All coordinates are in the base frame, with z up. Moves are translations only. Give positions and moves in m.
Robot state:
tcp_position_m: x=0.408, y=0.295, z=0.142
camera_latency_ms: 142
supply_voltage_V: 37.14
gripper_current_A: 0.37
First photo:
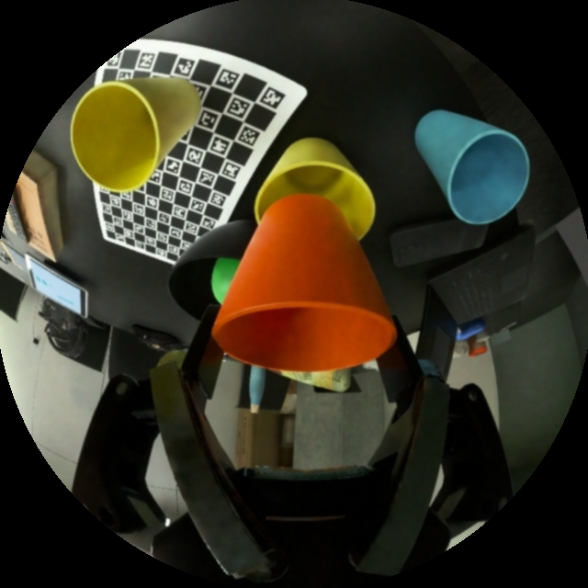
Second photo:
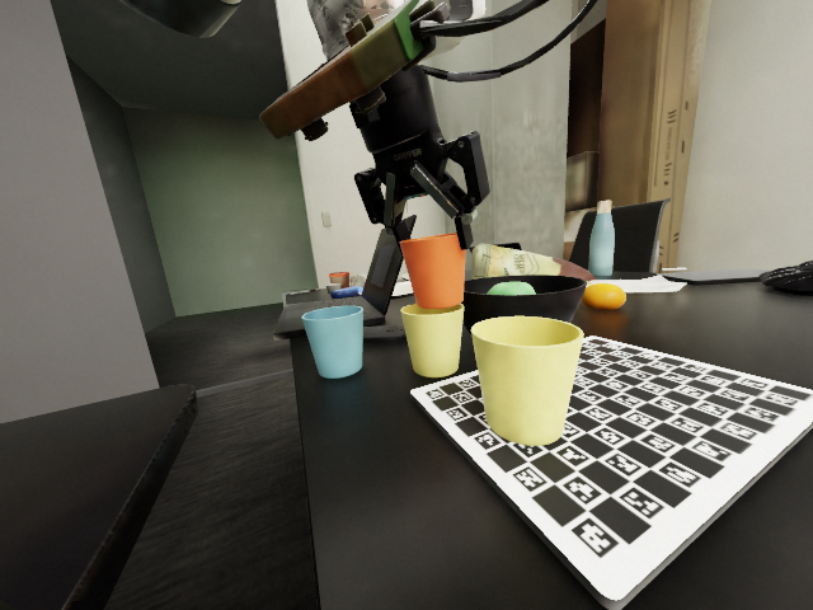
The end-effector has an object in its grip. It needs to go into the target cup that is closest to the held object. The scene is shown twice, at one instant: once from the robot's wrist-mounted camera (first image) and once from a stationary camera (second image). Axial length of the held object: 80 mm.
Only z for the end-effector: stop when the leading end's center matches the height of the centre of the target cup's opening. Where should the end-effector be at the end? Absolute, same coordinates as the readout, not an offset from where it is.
x=0.408, y=0.295, z=0.138
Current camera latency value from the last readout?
142 ms
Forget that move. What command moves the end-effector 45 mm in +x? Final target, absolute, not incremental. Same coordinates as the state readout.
x=0.453, y=0.295, z=0.142
